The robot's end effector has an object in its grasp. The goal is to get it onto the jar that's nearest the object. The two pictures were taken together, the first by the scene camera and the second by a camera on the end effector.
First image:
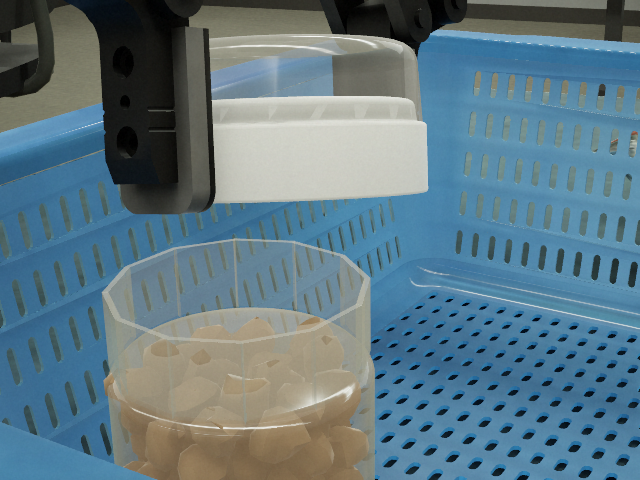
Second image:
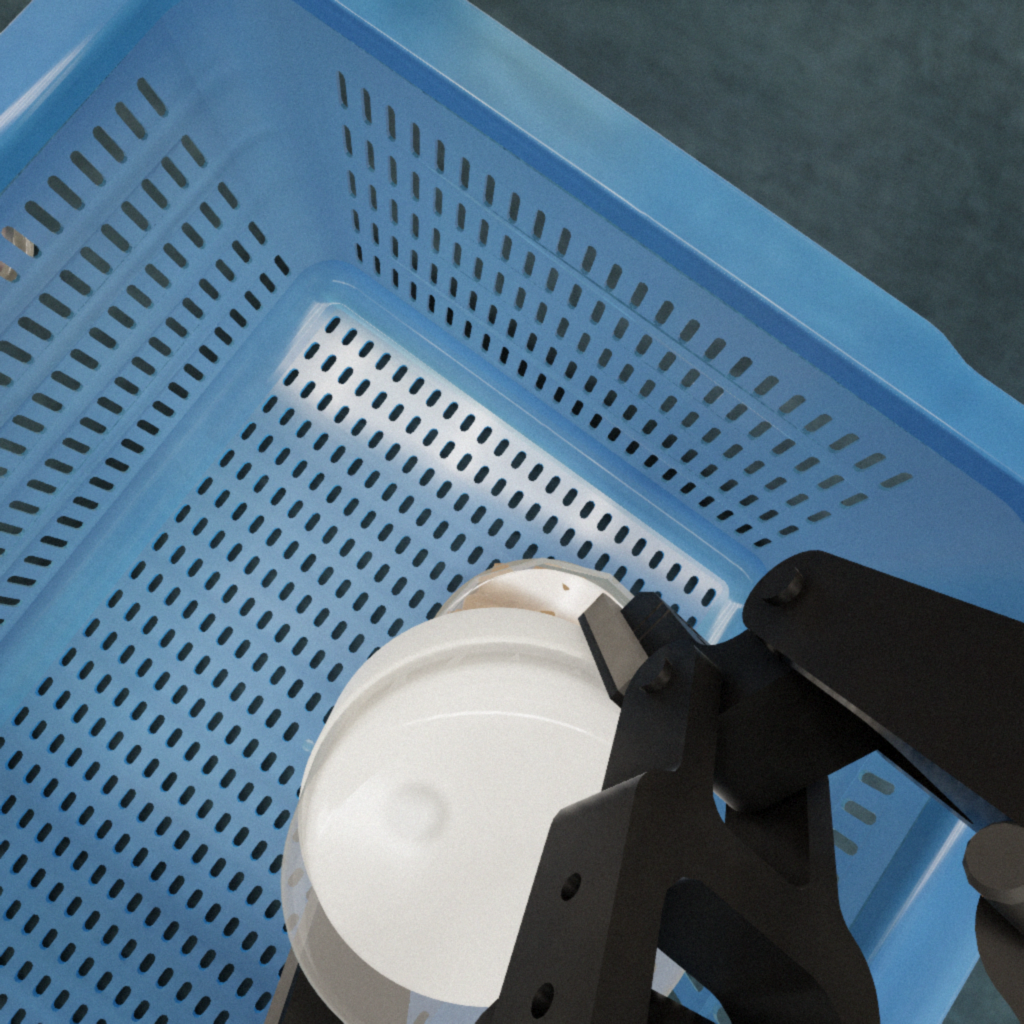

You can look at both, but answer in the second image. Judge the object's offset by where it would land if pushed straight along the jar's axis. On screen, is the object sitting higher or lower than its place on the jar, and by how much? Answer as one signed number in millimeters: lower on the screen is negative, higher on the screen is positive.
-12.3 mm

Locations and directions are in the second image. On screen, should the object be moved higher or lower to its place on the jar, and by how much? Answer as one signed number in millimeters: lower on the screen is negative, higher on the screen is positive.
+12.3 mm

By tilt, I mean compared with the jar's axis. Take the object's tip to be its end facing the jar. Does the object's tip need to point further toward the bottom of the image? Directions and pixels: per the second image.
Yes

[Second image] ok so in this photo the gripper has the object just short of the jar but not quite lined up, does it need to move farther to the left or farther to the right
farther to the right

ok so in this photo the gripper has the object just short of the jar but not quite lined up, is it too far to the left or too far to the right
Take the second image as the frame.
too far to the left
